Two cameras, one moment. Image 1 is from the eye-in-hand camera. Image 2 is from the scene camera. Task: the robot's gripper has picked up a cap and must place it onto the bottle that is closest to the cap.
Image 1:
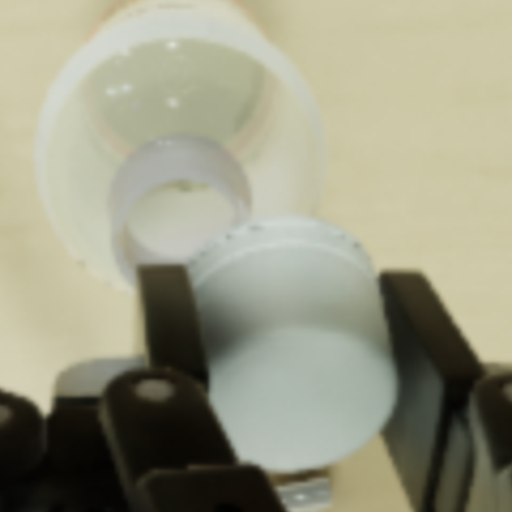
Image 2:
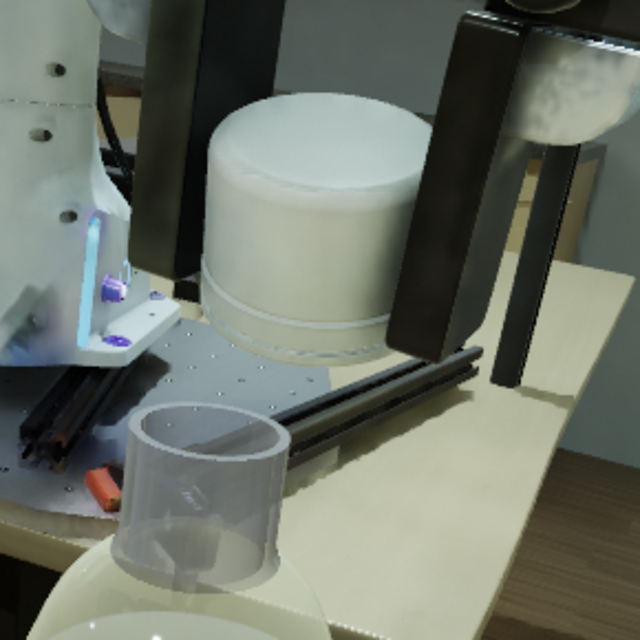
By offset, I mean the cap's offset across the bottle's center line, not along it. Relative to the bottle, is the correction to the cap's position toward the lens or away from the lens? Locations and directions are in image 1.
Toward the lens
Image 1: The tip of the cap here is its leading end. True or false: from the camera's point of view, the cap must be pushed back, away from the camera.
False
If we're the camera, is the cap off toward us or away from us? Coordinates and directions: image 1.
away from us
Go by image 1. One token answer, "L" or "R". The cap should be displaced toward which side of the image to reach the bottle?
L
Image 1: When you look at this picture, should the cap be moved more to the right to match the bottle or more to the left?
left
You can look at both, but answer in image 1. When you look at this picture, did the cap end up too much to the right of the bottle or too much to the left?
right
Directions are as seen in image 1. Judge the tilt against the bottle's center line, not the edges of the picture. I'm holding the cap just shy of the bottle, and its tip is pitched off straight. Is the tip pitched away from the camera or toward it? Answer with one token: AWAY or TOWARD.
TOWARD
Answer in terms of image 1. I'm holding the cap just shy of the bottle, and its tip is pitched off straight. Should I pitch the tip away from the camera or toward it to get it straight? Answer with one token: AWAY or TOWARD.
AWAY
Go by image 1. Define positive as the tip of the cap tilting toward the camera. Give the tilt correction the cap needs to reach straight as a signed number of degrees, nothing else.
-21
